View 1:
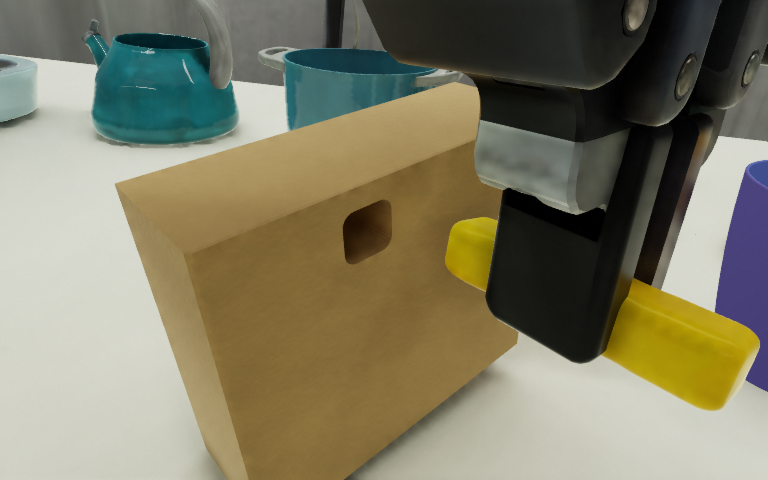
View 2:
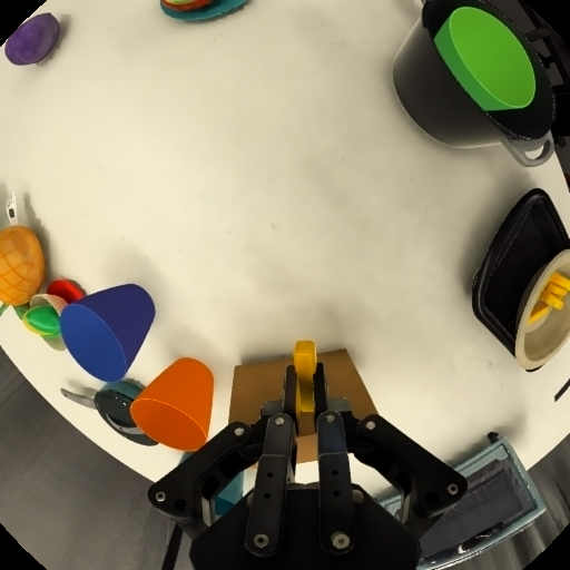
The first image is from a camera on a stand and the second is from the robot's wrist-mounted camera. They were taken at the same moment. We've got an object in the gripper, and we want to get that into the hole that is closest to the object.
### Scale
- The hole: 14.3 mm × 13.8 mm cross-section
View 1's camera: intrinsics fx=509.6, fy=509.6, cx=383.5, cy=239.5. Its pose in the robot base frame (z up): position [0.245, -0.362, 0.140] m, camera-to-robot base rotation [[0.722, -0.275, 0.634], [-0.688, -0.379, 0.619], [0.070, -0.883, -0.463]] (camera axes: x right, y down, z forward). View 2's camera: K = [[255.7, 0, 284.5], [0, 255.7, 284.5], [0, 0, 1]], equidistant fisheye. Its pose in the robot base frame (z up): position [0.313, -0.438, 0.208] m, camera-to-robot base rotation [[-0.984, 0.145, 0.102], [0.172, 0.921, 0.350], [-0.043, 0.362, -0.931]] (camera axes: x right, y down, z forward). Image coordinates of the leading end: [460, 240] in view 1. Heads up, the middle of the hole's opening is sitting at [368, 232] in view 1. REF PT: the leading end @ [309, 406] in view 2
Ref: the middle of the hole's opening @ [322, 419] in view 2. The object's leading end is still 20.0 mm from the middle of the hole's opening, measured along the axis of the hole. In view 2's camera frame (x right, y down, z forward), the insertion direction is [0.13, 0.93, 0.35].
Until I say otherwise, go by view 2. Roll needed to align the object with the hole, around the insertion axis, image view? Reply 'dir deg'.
ccw 14
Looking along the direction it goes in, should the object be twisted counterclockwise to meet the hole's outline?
Yes.
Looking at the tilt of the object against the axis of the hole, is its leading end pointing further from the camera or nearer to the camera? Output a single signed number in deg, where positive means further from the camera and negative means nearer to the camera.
3
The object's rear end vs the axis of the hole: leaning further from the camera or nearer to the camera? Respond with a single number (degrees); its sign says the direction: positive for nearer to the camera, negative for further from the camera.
3
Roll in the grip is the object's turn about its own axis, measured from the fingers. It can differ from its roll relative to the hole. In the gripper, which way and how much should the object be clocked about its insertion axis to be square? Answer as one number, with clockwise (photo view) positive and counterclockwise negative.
-5°
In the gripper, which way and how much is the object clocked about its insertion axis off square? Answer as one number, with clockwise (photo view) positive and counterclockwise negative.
5°
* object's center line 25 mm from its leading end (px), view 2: [307, 381]
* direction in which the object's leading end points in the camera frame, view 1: [-0.64, -0.36, 0.68]
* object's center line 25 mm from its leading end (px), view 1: [565, 291]
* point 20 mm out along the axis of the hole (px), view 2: [321, 401]
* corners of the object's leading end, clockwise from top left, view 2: [302, 400], [318, 400], [316, 413], [300, 412]
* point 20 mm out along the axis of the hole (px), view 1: [430, 269]
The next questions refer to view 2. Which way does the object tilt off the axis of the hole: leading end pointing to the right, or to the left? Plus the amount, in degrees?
1° left
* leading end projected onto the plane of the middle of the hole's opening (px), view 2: [311, 424]
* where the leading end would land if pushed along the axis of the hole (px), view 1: [397, 207]
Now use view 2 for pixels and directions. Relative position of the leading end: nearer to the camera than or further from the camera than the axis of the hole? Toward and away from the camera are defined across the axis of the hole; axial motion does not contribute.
nearer
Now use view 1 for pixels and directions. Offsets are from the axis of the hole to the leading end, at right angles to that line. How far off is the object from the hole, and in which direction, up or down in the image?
8.2 mm up
